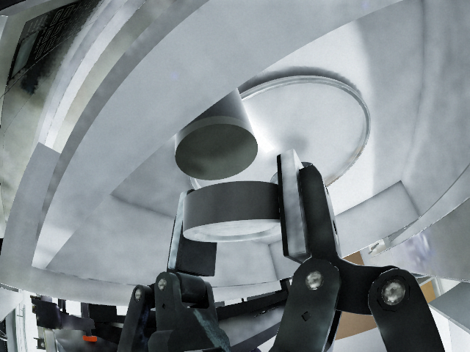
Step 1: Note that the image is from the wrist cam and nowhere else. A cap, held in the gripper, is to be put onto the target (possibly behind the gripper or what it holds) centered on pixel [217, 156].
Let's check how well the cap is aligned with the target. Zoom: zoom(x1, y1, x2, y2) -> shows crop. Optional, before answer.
zoom(140, 50, 340, 250)
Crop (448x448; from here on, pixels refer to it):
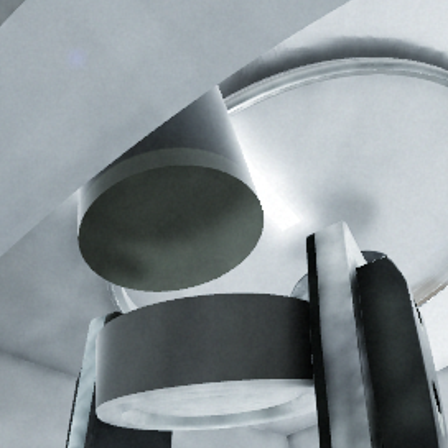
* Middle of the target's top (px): (172,237)
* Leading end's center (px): (214,340)
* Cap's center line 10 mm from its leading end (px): (219,396)
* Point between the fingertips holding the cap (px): (227,291)
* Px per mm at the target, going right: 4.7
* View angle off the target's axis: 49 degrees
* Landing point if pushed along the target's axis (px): (189,222)
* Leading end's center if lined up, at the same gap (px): (194,354)
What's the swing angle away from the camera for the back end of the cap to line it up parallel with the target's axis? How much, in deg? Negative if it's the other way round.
-9
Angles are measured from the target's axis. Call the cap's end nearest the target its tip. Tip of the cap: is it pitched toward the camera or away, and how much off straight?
Toward, 9°
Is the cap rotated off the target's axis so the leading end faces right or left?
Right
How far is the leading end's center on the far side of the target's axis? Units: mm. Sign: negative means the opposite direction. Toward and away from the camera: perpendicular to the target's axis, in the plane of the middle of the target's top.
-3.7
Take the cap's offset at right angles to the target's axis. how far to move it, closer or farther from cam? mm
farther, 3.7 mm
